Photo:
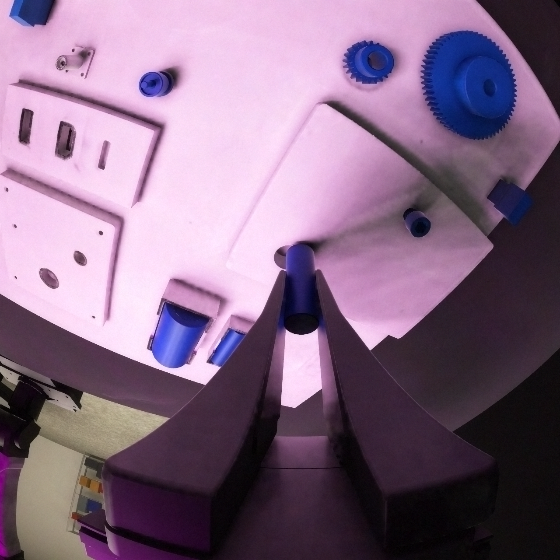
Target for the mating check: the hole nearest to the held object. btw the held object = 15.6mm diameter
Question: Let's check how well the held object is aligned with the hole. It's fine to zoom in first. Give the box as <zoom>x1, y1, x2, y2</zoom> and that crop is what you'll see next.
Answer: <zoom>220, 210, 370, 360</zoom>
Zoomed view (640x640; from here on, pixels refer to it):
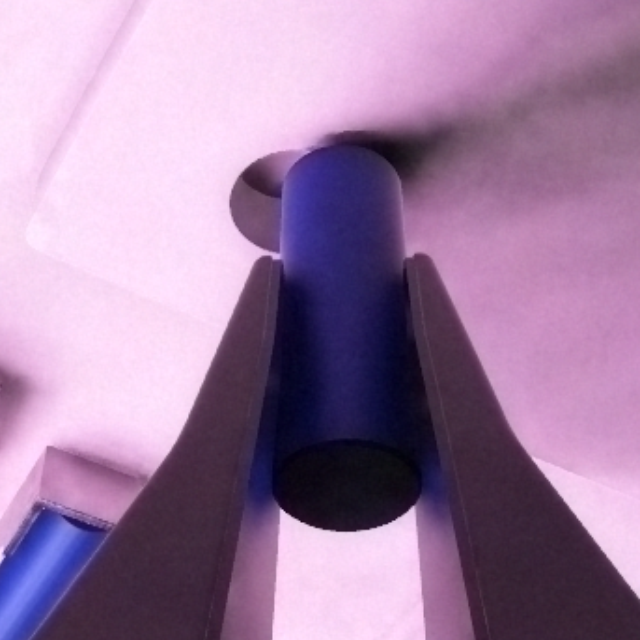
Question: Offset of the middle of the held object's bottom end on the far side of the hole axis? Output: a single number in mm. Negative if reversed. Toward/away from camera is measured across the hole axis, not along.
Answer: -3
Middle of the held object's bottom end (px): (341, 190)
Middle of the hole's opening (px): (293, 204)
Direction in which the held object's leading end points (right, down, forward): [0.04, -0.69, 0.72]
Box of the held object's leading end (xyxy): [283, 142, 400, 234]
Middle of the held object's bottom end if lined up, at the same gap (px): (293, 215)
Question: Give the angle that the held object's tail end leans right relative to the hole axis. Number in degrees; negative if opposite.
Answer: -3
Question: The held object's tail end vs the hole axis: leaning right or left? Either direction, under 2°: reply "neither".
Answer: Left
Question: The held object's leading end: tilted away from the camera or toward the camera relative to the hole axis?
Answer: Toward
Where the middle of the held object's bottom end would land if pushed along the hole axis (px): (340, 179)
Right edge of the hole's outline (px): (356, 198)
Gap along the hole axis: 3 mm
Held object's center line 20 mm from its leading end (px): (344, 295)
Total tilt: 6°
